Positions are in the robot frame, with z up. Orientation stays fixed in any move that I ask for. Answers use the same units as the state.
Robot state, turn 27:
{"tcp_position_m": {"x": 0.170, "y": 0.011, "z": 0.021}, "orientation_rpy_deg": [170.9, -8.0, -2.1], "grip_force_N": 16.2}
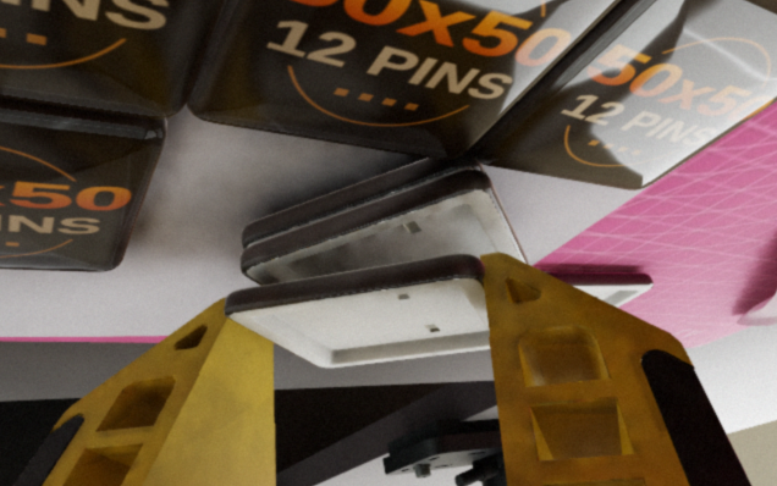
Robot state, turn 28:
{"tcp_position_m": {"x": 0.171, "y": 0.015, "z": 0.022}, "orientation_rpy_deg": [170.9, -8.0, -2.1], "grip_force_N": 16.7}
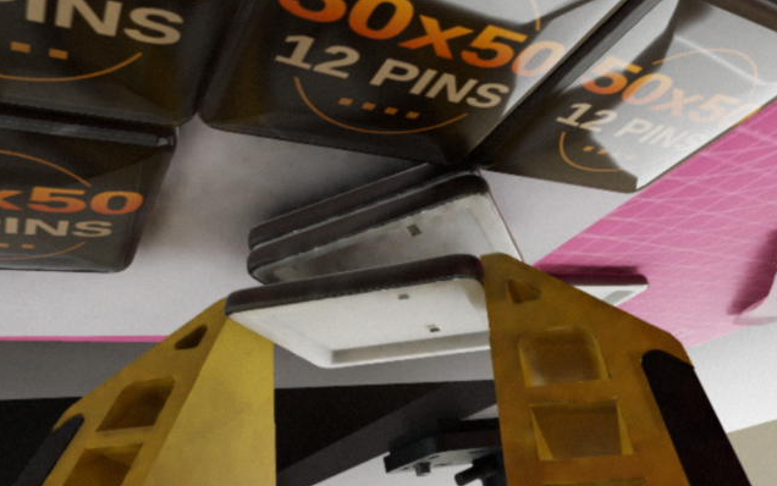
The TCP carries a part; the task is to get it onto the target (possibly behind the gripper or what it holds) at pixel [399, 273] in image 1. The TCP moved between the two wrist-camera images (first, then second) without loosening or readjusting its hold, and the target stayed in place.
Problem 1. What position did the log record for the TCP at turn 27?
{"x": 0.170, "y": 0.011, "z": 0.021}
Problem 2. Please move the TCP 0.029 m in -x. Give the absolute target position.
{"x": 0.142, "y": 0.015, "z": 0.022}
